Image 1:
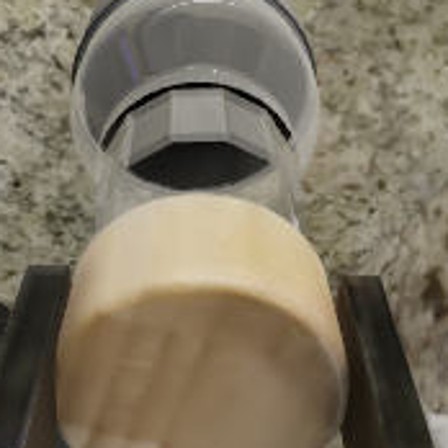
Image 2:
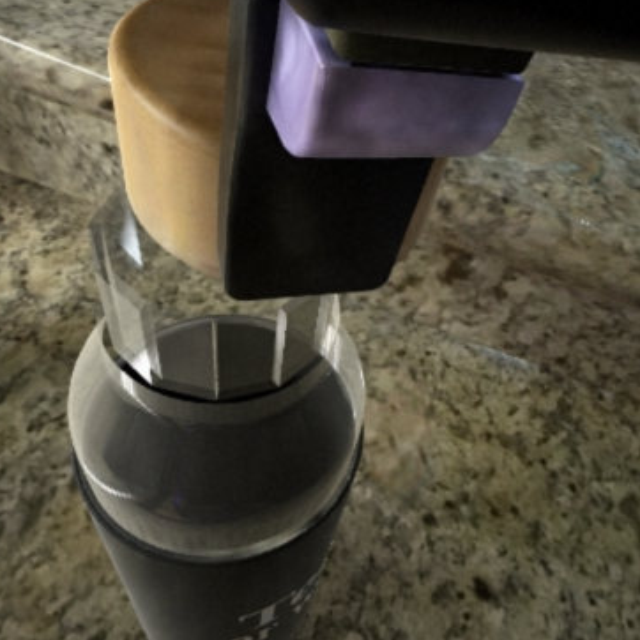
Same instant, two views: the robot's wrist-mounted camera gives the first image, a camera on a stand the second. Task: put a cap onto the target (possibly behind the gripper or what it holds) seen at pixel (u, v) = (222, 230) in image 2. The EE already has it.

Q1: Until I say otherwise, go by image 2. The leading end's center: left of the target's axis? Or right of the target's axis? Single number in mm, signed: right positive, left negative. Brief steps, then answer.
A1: Leading end at (284, 184), target at (222, 230)
Gap along the axis ≈ 9.3 mm
Pushed straight on, it lands at (281, 226)
Its miss has a component of 58.4 px right
Scale that way ≈ 5.75 px/mm
Offset = 58.4 / 5.75 = 10.2 mm
Answer: 10.2

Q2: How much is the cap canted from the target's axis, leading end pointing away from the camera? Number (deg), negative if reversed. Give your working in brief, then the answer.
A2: If it were straight, the cap would be seen about 53° from end-on
It's seen about 52° from end-on
Its back end leans 53 - 52 = 1° towards the camera, so its leading end points away from the camera
Answer: 1

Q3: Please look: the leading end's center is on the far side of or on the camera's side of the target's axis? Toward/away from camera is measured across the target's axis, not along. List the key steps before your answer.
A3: Image 2: leading end at (284, 184), target at (222, 230)
Image 1: leading end at (199, 300), target at (200, 226)
Let g be the gap along the axis, d the offset away from image 2's camera, and s the offset to the right in image 2
s ≈ 10.2 mm
In image 2 it looks 7.9 mm out along the axis: 0.74 g + 0.67 d - 0.04 s = 7.9
In image 1 it looks -0.8 mm across the axis (right is positive): 0.96 d - 0.27 s = -0.8
Solving: g = 9.4 mm, d = 2.0 mm
Answer: far side

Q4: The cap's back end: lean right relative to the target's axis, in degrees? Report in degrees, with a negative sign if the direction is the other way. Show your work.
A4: Leading end at (284, 184)
10 mm back along its center line: (290, 133)
If it were straight, that would be at (288, 132)
The difference has a component of 1.3 px right
At about 6.47 px/mm, that's 1.3 / 6.47 = 0.2 mm
Its back end leans asin(0.2 / 10) = 1° that way, so its leading end points left
Answer: 1
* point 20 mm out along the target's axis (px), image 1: (203, 295)
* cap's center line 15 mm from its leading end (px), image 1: (199, 362)
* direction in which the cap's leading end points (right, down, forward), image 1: [-0.02, -0.37, 0.93]
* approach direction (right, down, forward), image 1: [-0.04, -0.35, 0.94]
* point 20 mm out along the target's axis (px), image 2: (220, 130)
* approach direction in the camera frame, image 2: [-0.18, 0.66, 0.73]
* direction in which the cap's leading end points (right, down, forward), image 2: [-0.20, 0.64, 0.74]
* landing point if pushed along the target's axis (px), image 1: (198, 268)
